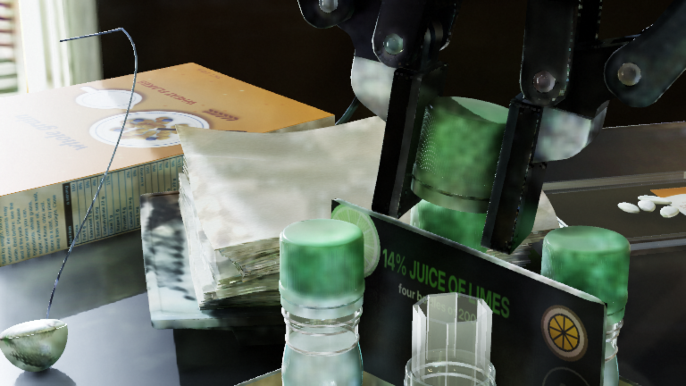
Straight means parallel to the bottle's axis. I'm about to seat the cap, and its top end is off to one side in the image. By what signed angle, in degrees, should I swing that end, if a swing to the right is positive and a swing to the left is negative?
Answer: -9°
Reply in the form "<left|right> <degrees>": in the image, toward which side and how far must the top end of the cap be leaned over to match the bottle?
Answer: left 9
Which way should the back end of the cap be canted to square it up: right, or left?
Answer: It should be canted left.
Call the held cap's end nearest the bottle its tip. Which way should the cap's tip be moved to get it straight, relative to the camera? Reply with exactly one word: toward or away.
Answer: away
